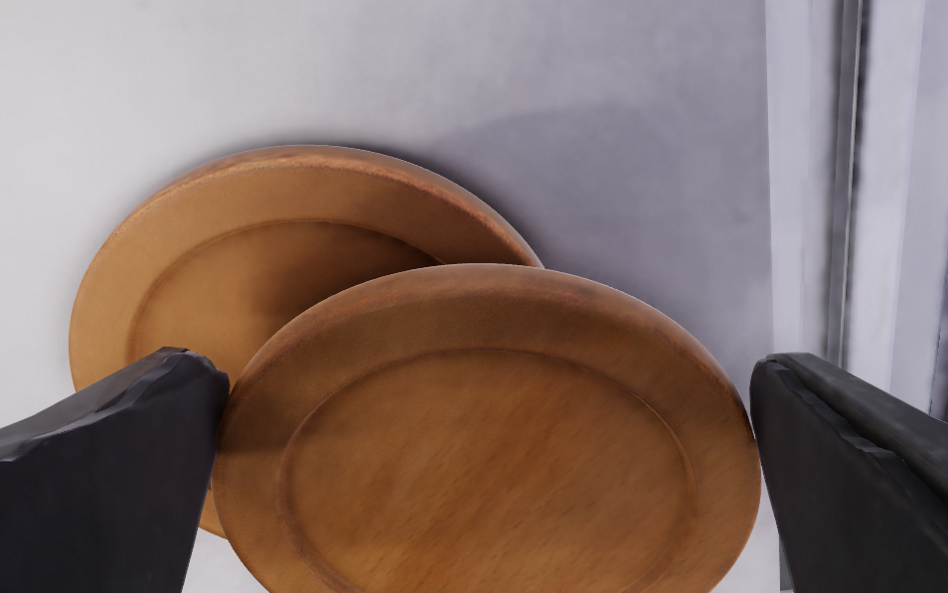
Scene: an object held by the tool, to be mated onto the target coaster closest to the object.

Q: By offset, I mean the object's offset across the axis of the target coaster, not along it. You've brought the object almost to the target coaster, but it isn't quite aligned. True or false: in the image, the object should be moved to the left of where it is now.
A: True
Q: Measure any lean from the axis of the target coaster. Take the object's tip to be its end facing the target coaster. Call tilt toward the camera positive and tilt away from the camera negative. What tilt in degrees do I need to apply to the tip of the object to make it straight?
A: -3°
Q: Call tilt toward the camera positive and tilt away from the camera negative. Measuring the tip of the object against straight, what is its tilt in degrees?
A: +3°
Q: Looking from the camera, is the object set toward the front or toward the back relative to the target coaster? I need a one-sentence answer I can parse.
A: It is set toward the back.
